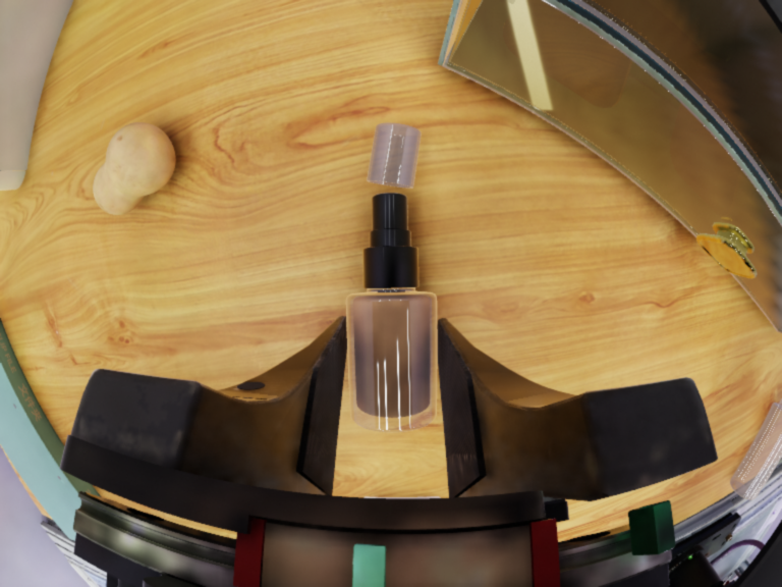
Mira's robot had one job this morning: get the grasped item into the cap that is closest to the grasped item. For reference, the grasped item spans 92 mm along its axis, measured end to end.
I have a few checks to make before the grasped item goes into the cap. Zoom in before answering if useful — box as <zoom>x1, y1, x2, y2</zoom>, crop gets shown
<zoom>330, 150, 490, 310</zoom>
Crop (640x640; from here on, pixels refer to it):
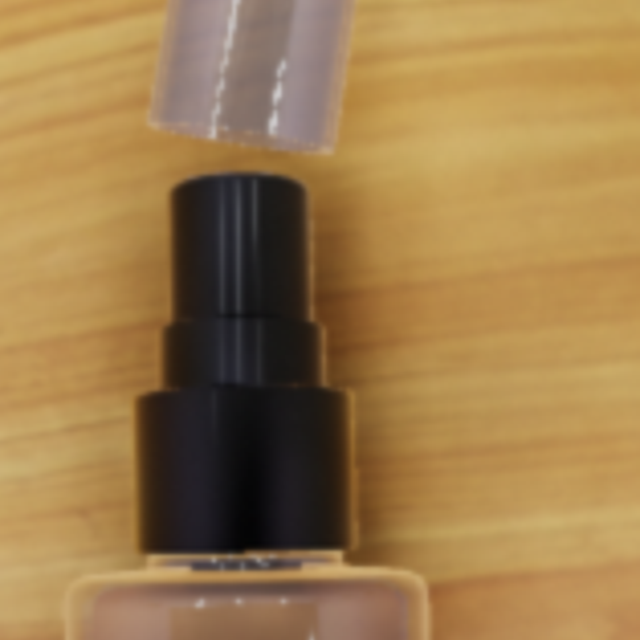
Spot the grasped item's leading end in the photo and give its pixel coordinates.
(238, 187)
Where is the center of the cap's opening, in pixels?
(240, 138)
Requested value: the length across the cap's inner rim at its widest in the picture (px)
172
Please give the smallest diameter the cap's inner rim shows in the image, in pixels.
13
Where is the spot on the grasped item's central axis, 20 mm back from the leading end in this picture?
(242, 378)
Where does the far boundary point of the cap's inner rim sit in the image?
(239, 144)
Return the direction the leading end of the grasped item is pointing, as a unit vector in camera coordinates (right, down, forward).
[-0.02, -1.00, -0.03]
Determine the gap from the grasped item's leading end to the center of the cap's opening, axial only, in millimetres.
5
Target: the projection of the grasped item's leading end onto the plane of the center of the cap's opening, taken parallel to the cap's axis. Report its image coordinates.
(246, 139)
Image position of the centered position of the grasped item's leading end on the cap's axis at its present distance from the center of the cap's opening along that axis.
(232, 186)
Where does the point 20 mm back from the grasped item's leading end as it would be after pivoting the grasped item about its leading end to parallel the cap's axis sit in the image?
(209, 377)
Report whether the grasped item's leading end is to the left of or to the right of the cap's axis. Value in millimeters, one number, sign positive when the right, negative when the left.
+1
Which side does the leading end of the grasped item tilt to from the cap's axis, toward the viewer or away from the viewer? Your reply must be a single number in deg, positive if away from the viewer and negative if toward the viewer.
+12
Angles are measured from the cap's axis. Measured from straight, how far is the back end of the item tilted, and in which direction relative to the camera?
12°, toward the camera
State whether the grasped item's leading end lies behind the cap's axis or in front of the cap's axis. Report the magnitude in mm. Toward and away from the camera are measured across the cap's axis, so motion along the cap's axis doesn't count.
Hard to tell from this view: probably between 5 mm in front and 18 mm behind. A closer look or another angle would help.
